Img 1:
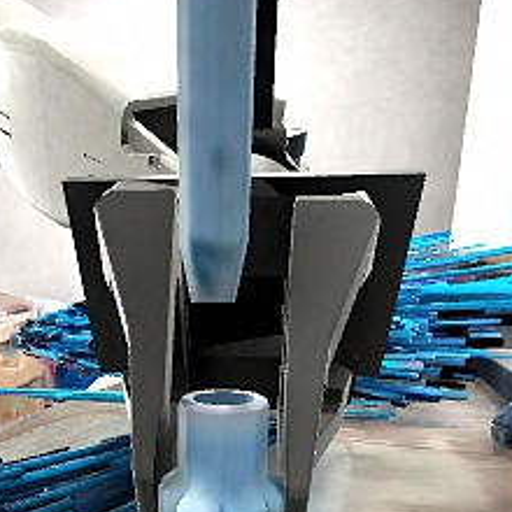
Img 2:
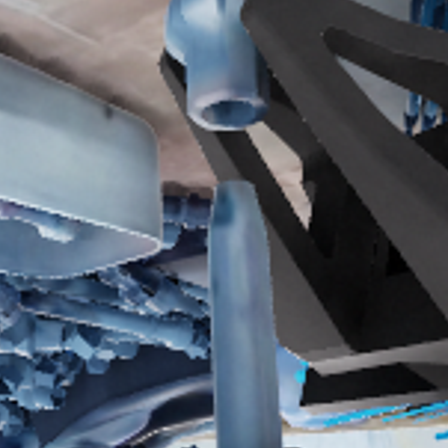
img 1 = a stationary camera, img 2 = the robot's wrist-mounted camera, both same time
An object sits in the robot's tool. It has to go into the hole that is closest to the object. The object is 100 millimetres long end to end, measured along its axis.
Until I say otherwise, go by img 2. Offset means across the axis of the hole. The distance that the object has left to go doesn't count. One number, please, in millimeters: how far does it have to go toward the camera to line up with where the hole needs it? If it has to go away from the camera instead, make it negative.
-2.4 mm
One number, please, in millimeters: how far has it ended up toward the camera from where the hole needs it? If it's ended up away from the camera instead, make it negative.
+2.4 mm
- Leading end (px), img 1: (212,301)
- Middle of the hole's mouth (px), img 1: (223,398)
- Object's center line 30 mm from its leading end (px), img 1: (215,77)
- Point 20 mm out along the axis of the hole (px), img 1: (224,272)
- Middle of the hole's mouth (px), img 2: (229,113)
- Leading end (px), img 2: (233,187)
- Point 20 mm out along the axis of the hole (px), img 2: (235,214)
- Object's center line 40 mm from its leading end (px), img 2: (248,420)
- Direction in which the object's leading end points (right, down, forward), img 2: [-0.05, -0.96, 0.29]
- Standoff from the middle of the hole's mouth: 15.7 mm
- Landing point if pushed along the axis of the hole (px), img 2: (228,107)
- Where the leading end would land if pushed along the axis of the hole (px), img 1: (212,400)
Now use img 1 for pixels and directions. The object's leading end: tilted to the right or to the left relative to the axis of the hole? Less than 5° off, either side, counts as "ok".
ok
